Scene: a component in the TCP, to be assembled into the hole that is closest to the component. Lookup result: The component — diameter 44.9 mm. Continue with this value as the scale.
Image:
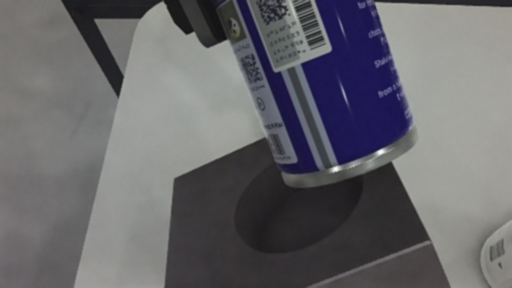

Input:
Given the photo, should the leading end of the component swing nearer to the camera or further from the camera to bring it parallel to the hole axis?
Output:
further
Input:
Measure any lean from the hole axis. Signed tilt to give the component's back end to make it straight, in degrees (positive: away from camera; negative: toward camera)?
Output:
-24°
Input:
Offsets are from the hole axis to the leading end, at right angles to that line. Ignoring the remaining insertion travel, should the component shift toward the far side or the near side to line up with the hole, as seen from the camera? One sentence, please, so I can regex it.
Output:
It should shift toward the far side.
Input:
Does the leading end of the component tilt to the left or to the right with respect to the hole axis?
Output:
left
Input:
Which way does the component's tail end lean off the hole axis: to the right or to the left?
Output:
right
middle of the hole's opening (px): [296, 196]
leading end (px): [350, 158]
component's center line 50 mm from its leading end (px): [294, 7]
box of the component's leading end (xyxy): [285, 131, 419, 188]
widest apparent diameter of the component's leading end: 142 px
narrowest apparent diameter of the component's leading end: 34 px
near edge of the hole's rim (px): [316, 242]
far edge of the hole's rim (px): [279, 159]
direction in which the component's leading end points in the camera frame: [0.36, 0.92, 0.15]
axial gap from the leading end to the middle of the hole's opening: 13.0 mm
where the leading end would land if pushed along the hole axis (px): [363, 185]
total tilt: 25°
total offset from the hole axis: 24.8 mm
